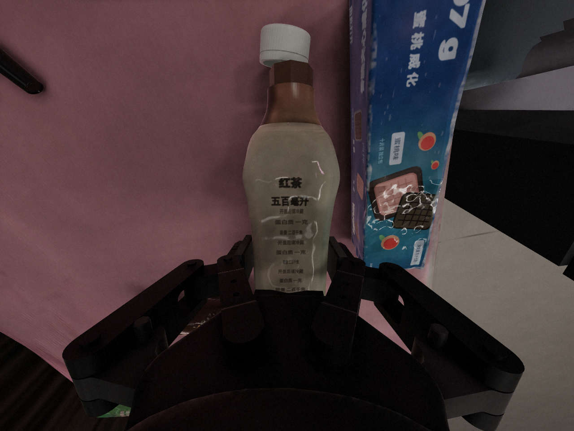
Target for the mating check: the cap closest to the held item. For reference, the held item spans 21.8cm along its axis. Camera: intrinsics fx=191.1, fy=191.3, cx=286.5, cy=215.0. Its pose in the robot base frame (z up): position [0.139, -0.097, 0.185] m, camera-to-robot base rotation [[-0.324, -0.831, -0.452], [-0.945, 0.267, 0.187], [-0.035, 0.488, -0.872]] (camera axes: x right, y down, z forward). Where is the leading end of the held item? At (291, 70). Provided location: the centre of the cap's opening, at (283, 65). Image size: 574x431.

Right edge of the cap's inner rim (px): (304, 68)
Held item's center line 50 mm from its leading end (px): (290, 159)
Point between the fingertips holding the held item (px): (289, 248)
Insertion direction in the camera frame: [0.11, -0.87, -0.48]
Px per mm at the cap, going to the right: 1.5
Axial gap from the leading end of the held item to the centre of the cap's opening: 4.5 mm
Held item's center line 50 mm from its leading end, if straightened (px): (283, 157)
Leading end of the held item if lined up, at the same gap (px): (282, 74)
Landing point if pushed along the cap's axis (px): (292, 60)
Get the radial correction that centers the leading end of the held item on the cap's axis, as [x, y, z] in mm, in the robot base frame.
[2.2, 5.4, -16.8]
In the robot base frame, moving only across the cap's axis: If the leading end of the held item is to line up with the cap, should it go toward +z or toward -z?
-z
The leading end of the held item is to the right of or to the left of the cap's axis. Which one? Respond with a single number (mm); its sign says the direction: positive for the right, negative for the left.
+5.0
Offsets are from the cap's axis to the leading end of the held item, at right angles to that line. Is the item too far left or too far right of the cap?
right
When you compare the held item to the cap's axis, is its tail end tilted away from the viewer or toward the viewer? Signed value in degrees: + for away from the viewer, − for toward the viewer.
-12
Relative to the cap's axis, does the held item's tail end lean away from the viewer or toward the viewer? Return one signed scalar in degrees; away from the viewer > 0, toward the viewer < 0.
-12
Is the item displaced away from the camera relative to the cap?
No
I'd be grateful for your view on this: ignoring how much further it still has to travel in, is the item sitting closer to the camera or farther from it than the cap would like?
closer
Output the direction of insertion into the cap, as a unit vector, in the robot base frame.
[0.91, -0.42, -0.01]
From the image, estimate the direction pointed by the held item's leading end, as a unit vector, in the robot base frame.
[0.92, -0.31, -0.22]
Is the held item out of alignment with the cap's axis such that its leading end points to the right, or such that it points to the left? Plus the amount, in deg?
Left, 5°
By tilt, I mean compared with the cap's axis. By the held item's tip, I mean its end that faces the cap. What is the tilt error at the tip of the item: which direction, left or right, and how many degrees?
Left, 5°
